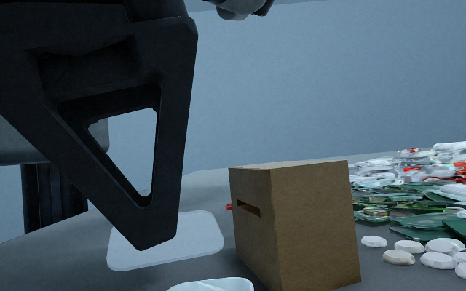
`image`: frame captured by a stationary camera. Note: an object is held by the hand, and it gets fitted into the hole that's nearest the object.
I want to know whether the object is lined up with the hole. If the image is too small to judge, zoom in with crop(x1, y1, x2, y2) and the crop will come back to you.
crop(80, 61, 310, 291)
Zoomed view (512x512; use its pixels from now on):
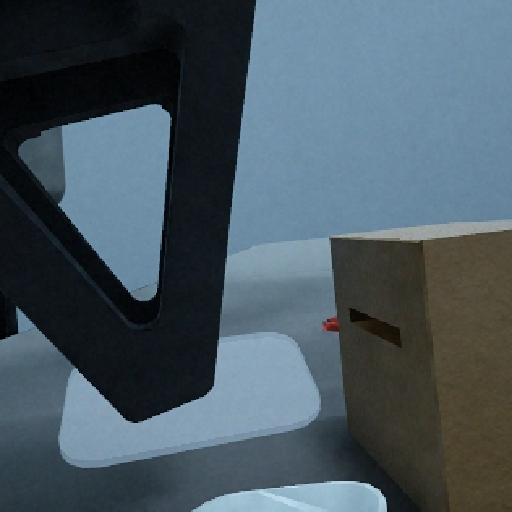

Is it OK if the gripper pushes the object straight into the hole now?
No. Twist the object 23 deg anticlockwise, as seen from its tail end. Shift the object 7.2 mm toward the top of the picture and 3.1 mm further from the camera. Then slide it straight in.

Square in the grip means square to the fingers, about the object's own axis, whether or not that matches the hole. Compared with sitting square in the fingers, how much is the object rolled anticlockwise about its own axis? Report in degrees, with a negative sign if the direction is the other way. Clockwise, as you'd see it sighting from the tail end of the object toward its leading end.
-22

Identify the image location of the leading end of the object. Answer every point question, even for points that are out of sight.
[307, 370]

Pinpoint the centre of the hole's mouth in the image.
[372, 325]

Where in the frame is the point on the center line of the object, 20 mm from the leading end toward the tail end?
[211, 385]

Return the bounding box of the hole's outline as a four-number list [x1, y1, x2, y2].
[348, 307, 401, 348]

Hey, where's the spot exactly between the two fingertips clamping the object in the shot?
[170, 384]

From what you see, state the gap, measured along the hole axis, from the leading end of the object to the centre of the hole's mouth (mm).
16.9

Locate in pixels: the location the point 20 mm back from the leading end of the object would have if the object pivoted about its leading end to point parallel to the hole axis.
[211, 387]

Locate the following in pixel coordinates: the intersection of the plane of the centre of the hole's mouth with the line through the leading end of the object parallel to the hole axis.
[382, 357]
